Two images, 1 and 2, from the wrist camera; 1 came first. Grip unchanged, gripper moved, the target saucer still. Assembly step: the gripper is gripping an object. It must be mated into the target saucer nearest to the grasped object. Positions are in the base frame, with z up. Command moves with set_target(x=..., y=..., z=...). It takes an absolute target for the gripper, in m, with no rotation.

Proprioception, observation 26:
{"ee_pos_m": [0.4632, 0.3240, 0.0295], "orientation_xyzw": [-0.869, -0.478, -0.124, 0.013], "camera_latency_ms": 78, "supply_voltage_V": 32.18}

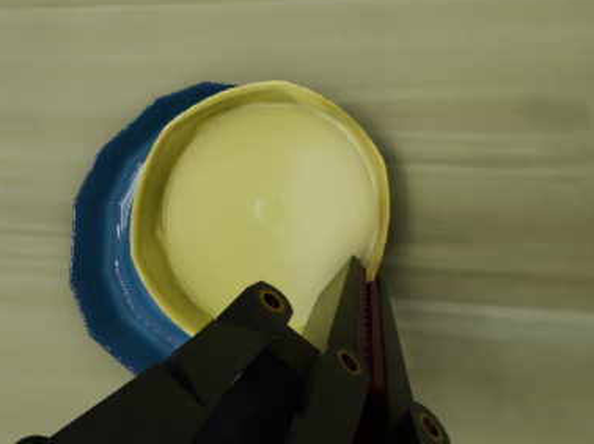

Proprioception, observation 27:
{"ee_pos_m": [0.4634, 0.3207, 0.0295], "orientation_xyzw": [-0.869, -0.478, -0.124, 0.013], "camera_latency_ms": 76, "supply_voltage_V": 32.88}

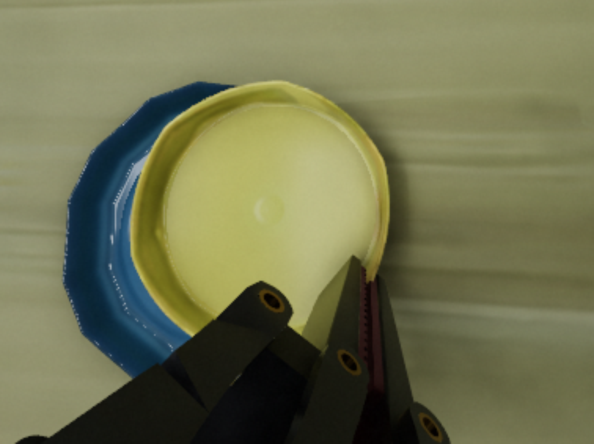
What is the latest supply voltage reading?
32.88 V
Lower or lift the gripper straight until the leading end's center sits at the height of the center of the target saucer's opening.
set_target(x=0.4634, y=0.3207, z=0.0289)
